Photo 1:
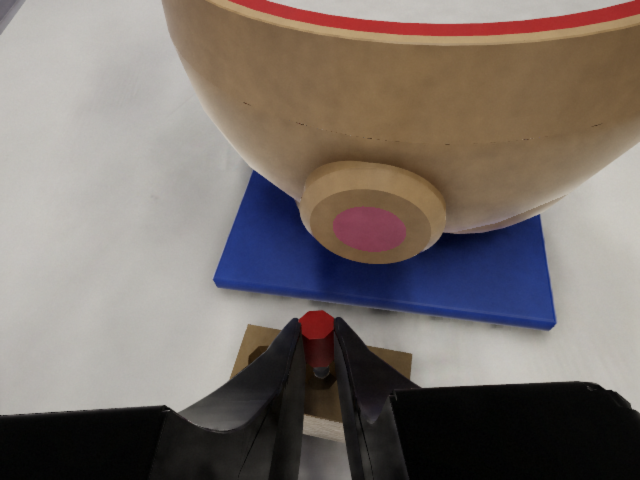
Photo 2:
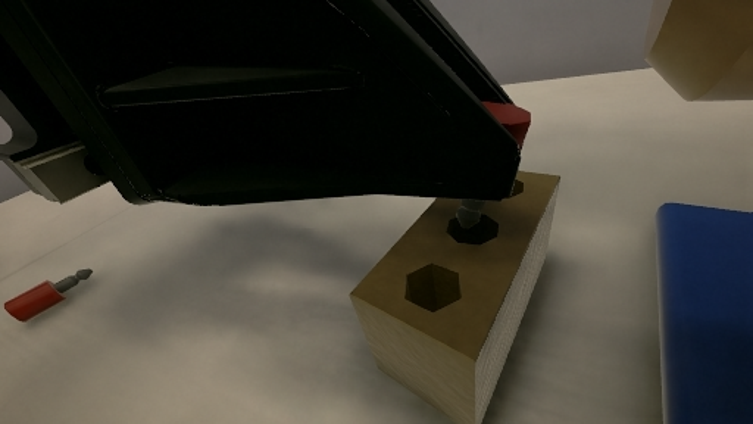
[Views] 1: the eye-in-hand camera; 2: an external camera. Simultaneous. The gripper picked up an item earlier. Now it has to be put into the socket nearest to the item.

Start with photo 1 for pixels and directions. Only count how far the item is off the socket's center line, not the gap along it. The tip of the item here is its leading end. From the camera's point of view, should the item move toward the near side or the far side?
Toward the far side.

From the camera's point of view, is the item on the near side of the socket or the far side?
The near side.

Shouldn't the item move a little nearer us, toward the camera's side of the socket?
No

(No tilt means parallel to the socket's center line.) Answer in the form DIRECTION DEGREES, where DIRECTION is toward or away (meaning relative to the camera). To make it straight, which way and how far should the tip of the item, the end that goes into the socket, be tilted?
away 13
